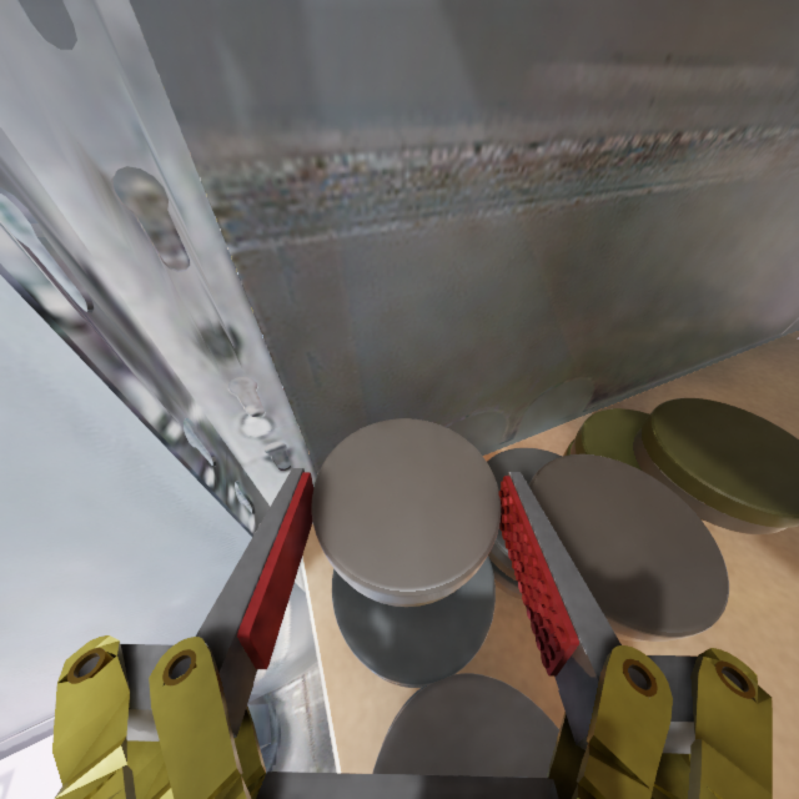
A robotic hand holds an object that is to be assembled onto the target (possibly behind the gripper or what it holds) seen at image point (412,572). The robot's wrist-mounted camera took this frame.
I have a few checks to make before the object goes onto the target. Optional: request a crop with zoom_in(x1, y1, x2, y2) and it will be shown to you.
zoom_in(200, 320, 650, 770)
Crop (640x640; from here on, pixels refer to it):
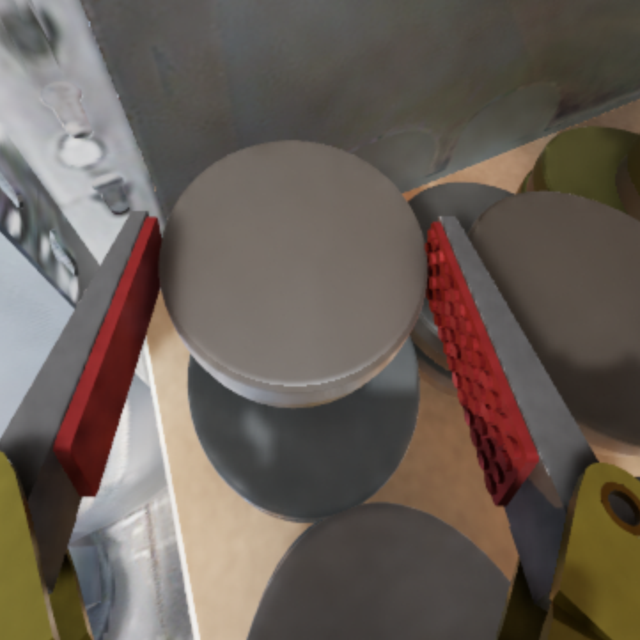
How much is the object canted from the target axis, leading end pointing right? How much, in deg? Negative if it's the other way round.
-1
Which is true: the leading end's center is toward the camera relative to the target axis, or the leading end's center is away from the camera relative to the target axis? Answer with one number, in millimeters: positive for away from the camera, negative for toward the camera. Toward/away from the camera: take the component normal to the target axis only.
19.7
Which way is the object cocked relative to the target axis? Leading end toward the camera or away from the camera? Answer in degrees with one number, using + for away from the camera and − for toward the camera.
0
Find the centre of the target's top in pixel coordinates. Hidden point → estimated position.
[302, 358]
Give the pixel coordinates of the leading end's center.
[291, 274]
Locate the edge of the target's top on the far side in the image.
[303, 251]
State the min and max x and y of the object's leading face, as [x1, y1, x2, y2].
[177, 182, 406, 407]
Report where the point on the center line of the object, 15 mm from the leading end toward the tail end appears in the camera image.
[292, 252]
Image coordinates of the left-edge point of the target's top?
[189, 354]
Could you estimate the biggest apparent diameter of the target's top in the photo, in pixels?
265
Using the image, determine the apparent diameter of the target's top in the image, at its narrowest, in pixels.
231
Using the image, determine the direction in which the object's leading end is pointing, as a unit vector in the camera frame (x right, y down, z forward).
[0.00, 0.71, 0.70]
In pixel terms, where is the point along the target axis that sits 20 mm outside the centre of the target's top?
[303, 339]
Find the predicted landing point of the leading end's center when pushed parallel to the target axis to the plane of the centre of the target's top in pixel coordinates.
[291, 299]
